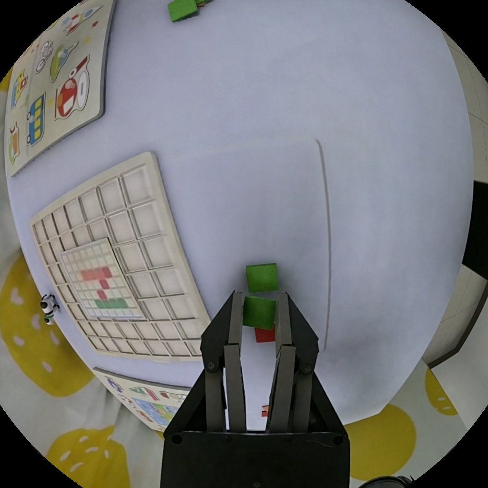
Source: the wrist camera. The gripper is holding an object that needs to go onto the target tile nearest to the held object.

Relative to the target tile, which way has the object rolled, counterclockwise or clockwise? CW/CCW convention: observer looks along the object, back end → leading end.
Clockwise
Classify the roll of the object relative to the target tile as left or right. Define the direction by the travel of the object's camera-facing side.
Right
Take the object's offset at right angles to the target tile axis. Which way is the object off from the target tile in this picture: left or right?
left
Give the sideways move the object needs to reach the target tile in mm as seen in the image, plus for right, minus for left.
+4 mm
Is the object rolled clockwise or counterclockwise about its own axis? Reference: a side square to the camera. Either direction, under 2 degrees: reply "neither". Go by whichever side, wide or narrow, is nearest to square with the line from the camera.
Clockwise
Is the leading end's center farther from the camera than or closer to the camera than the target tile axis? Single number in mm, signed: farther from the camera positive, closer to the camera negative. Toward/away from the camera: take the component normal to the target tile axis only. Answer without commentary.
13
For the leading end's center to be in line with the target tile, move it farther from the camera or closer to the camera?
Closer
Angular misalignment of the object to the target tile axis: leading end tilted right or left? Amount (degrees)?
0 degrees
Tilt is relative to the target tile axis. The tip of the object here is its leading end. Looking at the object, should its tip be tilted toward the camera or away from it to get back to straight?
toward
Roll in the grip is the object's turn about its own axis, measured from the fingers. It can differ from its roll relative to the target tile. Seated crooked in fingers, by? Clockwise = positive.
+10°
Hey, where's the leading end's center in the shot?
(259, 312)
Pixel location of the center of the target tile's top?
(262, 279)
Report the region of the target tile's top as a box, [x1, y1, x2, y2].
[245, 264, 278, 293]
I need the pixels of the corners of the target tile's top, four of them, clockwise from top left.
(245, 267), (277, 264), (278, 290), (248, 293)
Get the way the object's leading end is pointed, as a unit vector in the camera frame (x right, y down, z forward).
[0.05, -0.20, 0.98]
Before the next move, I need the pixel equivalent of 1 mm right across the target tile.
1.2
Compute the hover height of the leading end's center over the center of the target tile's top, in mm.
27 mm
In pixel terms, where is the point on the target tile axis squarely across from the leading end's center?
(263, 297)
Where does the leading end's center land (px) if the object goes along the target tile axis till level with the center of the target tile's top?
(258, 292)
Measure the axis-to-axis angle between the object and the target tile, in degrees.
9 degrees
